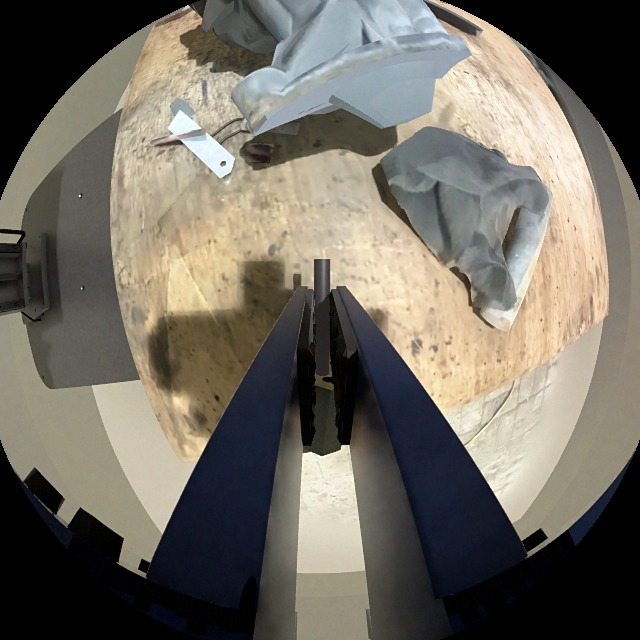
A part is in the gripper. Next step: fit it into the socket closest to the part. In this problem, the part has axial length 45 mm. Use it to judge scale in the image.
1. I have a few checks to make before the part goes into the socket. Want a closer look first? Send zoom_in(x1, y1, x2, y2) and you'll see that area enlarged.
zoom_in(280, 300, 390, 410)
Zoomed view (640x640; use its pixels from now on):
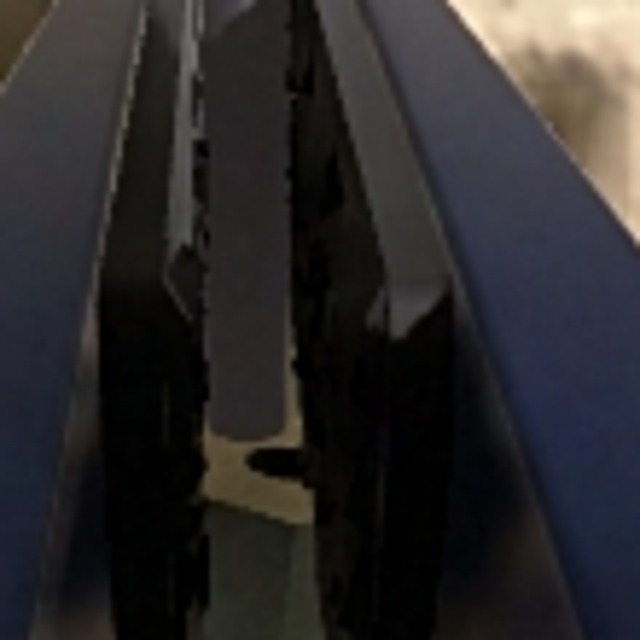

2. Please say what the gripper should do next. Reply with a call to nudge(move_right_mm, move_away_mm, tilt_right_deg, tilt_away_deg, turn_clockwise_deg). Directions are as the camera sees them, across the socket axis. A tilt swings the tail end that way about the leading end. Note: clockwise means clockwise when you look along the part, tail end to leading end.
nudge(3.2, 4.5, 6, 8, 0)
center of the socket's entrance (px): [286, 463]
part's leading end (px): [246, 422]
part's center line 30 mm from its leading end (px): [245, 0]
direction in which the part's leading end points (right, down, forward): [0.01, 0.96, 0.28]
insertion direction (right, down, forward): [-0.10, 0.98, 0.15]
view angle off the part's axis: 61°
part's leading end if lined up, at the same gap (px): [293, 405]
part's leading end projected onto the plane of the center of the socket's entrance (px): [240, 482]
